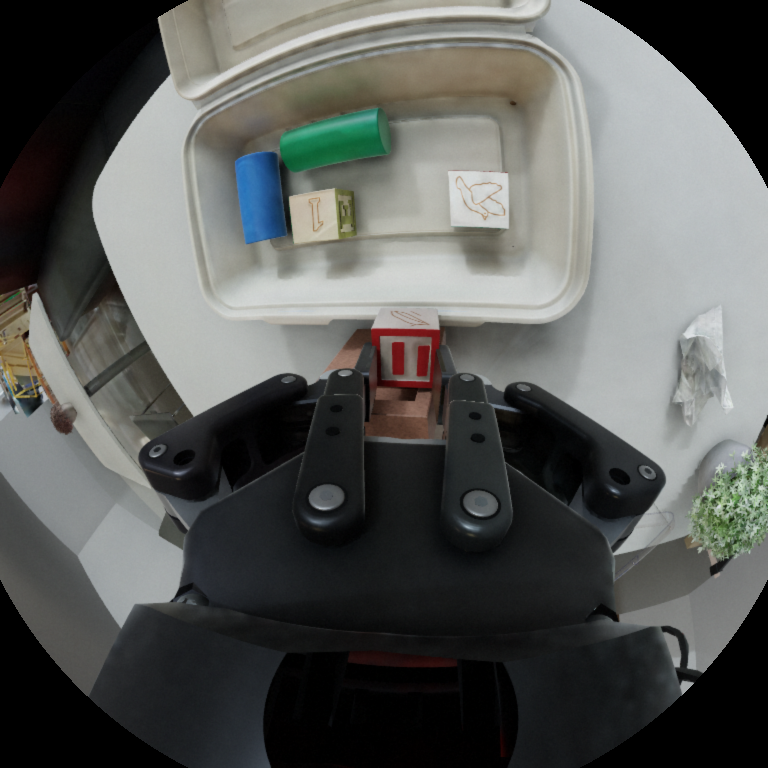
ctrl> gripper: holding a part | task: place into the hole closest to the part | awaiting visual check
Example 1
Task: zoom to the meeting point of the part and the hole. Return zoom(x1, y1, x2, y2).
zoom(330, 240, 510, 420)
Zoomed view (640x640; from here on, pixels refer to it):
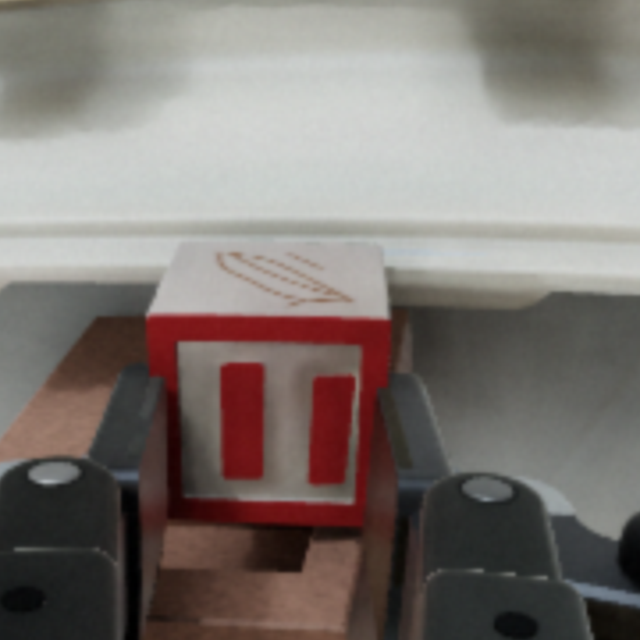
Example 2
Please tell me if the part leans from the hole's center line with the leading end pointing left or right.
Left
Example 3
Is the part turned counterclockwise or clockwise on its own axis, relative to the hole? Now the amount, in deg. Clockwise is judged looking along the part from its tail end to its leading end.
Counterclockwise, 7.6 degrees
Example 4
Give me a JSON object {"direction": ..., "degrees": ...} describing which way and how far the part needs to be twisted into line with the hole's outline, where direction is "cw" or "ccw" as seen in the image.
{"direction": "cw", "degrees": 7.6}
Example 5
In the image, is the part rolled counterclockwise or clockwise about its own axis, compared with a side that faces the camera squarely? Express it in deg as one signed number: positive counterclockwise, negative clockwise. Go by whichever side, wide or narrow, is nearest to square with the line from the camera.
-3.2
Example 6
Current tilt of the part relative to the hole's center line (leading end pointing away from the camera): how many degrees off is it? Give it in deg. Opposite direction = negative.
-0.8
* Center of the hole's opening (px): (205, 496)
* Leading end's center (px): (274, 468)
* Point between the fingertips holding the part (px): (270, 436)
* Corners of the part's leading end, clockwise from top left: (186, 419), (374, 424), (379, 528), (158, 520)
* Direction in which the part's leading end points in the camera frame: [0.04, 0.85, 0.53]
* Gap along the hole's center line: 4 mm
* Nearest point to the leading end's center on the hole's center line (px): (201, 475)
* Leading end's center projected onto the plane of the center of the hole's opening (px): (277, 490)
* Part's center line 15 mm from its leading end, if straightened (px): (264, 376)
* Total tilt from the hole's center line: 5.9 degrees
